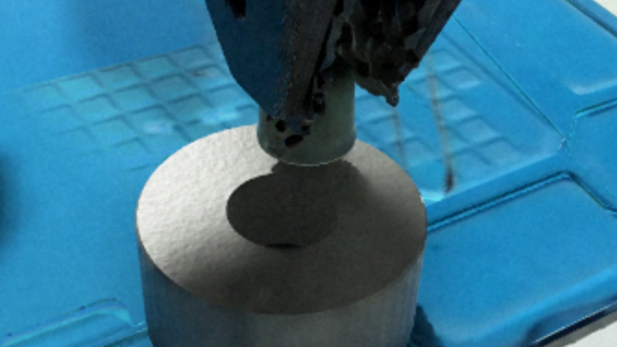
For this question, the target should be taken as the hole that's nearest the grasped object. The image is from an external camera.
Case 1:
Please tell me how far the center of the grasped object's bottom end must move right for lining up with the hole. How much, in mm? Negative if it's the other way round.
-3
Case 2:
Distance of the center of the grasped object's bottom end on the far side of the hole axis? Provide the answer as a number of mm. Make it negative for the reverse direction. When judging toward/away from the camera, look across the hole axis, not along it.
+11
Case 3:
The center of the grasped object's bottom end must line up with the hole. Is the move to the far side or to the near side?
Near side
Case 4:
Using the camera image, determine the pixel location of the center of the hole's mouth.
(283, 209)
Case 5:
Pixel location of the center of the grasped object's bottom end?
(306, 136)
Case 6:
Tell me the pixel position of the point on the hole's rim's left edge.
(225, 207)
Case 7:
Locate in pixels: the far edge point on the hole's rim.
(285, 172)
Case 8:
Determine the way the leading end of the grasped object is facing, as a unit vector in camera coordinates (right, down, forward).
[-0.06, 0.77, 0.64]
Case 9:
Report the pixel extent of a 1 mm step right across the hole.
7.0
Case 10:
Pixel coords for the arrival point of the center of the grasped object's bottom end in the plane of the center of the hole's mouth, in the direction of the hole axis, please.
(305, 160)
